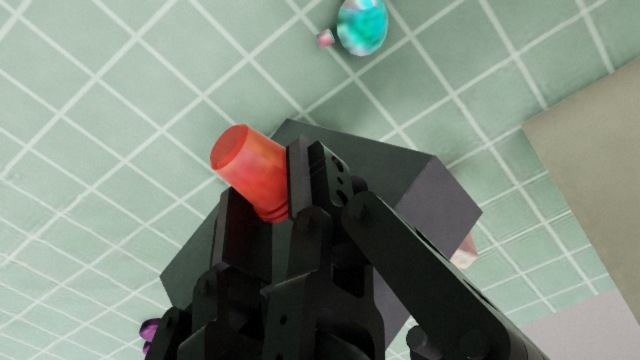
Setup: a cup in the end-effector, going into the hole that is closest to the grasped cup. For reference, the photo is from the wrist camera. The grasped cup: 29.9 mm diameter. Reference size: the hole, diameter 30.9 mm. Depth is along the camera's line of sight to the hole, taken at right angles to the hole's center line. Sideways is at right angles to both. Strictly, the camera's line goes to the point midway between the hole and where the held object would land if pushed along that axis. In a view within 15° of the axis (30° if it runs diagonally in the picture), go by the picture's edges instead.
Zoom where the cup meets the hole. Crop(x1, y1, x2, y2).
crop(220, 90, 440, 310)
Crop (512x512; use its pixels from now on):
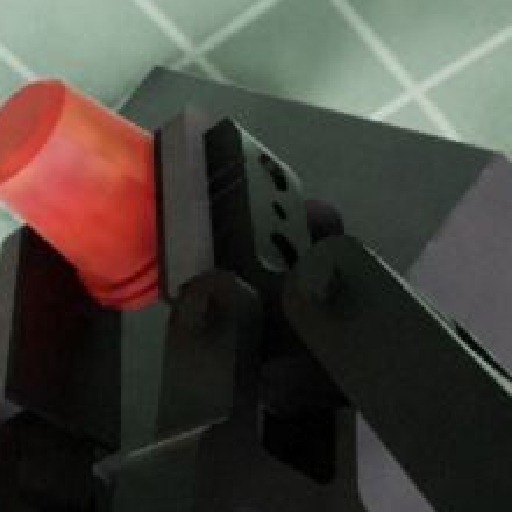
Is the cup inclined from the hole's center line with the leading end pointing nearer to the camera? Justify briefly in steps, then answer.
If it were straight, the cup would be seen about 62° from end-on
It's seen about 58° from end-on
Its back end leans 62 - 58 = 4° nearer to the camera, so its leading end points further from the camera
Answer: No
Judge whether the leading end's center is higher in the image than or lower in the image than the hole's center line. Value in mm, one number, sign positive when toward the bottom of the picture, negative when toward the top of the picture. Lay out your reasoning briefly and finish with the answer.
Leading end at (155,230), hole at (274,268)
Gap along the axis ≈ 24.8 mm
Pushed straight in, it lands at (249,309)
Its miss has a component of 47.7 px toward the bottom of the picture
Scale that way ≈ 5.56 px/mm
Offset = 47.7 / 5.56 = 8.6 mm
Answer: 8.6
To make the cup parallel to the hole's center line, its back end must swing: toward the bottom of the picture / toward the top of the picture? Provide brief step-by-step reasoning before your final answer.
Leading end at (155,230)
30 mm back along its center line: (19,130)
If it were straight, that would be at (24,117)
The difference has a component of 12.1 px toward the bottom of the picture
At about 6.59 px/mm, that's 12.1 / 6.59 = 1.8 mm
Its back end leans asin(1.8 / 30) = 3° that way, so its leading end points toward the top of the picture
Answer: Up
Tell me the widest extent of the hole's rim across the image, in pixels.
171 px
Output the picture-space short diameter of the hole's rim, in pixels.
96 px
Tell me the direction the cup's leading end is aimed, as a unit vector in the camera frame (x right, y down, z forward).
[0.64, 0.51, 0.57]
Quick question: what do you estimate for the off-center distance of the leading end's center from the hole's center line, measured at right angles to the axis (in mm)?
8.9 mm
